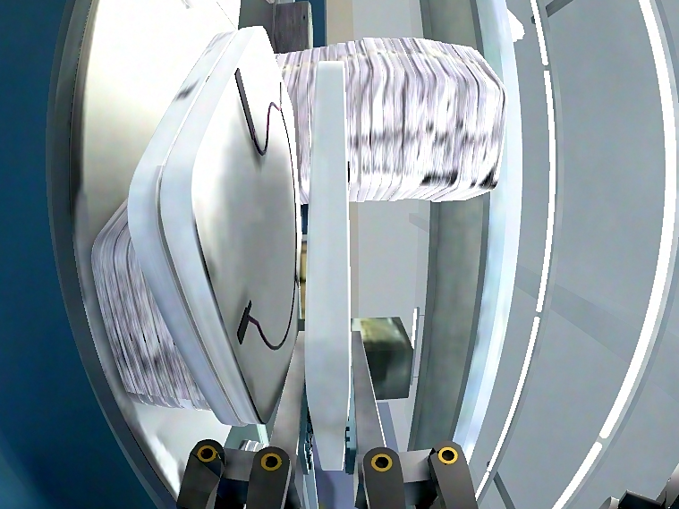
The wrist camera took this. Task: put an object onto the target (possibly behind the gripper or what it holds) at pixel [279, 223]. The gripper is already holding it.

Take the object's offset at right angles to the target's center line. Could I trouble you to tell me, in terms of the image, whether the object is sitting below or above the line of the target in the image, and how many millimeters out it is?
Below, 34 mm
